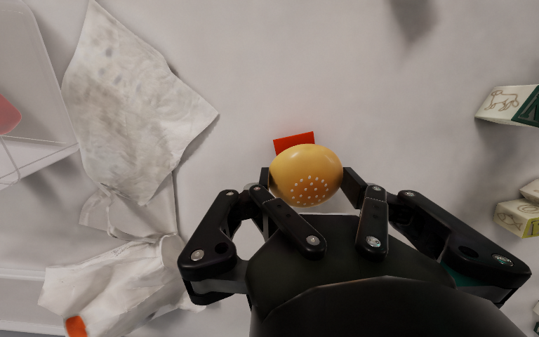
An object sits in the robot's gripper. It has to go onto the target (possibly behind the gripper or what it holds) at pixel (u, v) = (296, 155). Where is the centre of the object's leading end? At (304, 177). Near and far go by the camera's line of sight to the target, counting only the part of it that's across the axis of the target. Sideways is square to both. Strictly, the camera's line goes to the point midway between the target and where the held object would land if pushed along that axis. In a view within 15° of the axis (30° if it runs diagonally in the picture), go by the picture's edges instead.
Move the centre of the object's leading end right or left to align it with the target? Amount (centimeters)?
left, 0.08 cm

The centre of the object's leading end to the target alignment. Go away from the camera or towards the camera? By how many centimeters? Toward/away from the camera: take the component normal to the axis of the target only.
towards, 2.16 cm

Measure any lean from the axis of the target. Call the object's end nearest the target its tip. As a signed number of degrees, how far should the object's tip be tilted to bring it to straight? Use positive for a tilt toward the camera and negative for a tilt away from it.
-11°

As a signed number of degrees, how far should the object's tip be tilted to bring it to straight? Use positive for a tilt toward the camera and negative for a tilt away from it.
-11°

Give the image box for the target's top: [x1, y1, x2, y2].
[272, 130, 318, 177]

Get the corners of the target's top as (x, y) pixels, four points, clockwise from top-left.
(272, 139), (313, 130), (318, 170), (280, 177)

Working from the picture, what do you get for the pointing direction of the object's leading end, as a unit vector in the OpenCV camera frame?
[0.01, -0.56, 0.83]

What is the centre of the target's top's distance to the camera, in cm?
17.0 cm

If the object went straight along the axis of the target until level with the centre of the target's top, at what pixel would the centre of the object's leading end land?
(303, 173)

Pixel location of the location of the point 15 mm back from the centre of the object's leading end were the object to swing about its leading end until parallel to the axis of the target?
(306, 184)
